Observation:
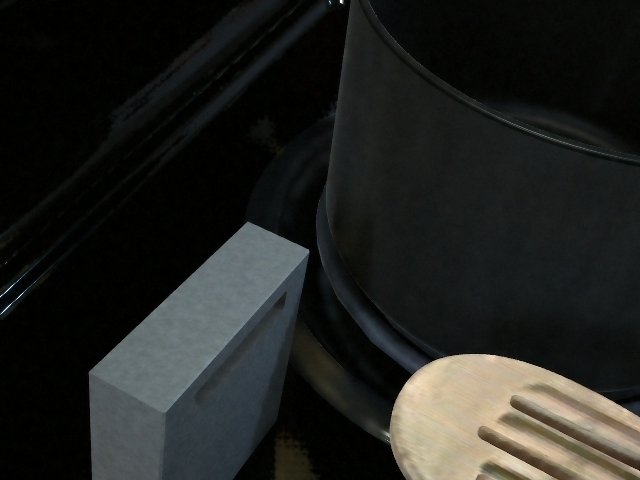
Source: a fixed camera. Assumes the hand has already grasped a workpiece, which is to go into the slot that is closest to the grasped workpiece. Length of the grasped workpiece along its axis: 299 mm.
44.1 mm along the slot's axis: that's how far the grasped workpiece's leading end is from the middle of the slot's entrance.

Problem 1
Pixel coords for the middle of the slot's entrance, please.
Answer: [242, 350]

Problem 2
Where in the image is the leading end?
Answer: [399, 394]

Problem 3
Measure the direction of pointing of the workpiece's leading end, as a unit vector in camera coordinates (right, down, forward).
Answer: [-0.88, -0.39, 0.28]

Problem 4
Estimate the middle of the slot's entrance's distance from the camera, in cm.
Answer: 22.7 cm

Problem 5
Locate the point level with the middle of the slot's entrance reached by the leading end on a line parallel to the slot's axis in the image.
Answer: [248, 319]

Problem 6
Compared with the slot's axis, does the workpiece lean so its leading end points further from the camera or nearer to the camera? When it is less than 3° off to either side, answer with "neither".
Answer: neither

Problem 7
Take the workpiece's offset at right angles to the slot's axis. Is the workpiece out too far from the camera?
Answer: No

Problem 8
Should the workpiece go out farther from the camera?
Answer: Yes

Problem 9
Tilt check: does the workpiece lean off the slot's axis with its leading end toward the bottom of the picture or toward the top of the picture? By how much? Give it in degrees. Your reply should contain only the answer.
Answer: 0°

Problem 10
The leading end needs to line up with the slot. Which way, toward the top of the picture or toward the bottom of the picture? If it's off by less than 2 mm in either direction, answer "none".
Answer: Down

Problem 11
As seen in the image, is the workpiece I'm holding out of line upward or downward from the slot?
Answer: upward
